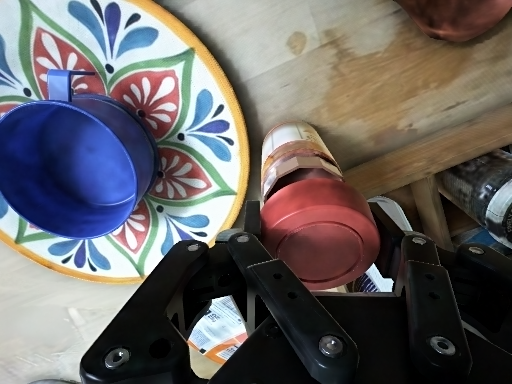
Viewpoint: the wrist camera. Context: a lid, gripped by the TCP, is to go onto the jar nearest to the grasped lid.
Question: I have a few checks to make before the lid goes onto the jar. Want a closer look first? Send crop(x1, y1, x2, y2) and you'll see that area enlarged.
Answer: crop(250, 130, 450, 330)
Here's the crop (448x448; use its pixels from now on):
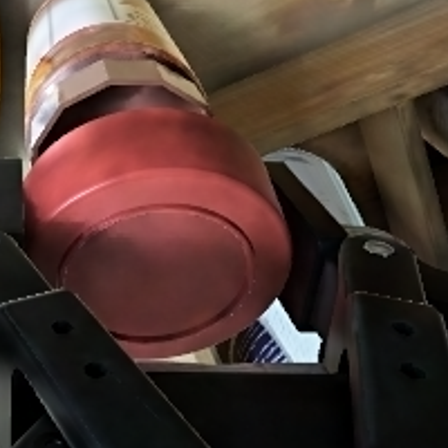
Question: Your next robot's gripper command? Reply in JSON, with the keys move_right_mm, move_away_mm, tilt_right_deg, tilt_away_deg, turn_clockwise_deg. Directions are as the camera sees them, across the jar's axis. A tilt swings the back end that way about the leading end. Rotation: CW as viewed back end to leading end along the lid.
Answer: {"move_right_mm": 0.0, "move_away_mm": -0.8, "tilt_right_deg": 4, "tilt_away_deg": -12, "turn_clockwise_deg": 0}
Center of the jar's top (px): (129, 172)
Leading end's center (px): (141, 212)
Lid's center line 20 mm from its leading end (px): (156, 279)
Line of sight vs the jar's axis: 28 degrees
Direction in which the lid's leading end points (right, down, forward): [0.00, -0.59, 0.81]
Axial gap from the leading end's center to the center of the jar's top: 18.8 mm
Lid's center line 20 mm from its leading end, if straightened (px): (157, 262)
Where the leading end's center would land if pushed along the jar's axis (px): (129, 174)
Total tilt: 12 degrees
